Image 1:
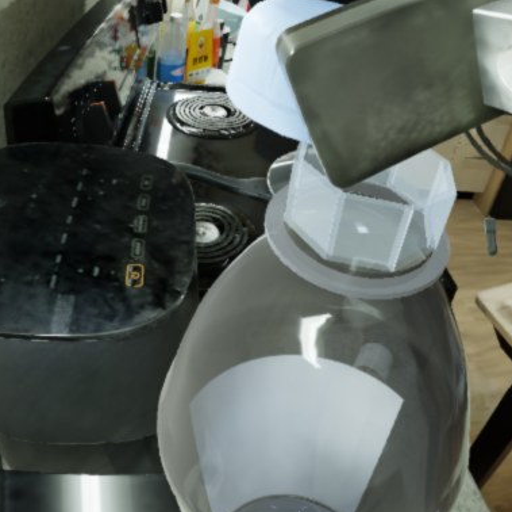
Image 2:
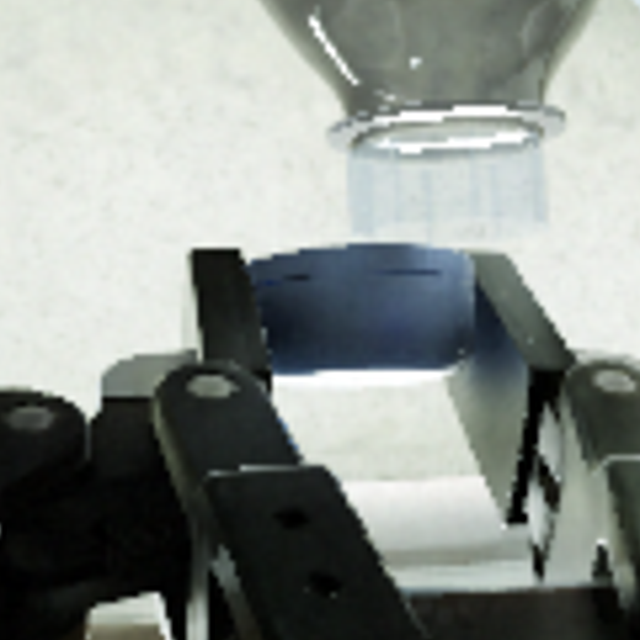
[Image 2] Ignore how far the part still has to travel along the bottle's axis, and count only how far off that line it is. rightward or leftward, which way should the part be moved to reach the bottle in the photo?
rightward
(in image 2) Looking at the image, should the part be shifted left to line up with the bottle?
No
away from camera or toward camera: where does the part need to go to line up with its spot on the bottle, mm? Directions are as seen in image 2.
toward camera, 4 mm
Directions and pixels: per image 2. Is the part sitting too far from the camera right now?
Yes
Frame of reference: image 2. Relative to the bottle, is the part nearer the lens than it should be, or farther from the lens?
Farther
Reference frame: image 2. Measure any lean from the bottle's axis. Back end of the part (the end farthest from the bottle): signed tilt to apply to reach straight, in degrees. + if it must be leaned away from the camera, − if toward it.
4°
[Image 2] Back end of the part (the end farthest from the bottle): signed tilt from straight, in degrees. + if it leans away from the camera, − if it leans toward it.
-4°
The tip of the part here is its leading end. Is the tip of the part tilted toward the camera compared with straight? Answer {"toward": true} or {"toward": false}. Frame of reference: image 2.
{"toward": false}
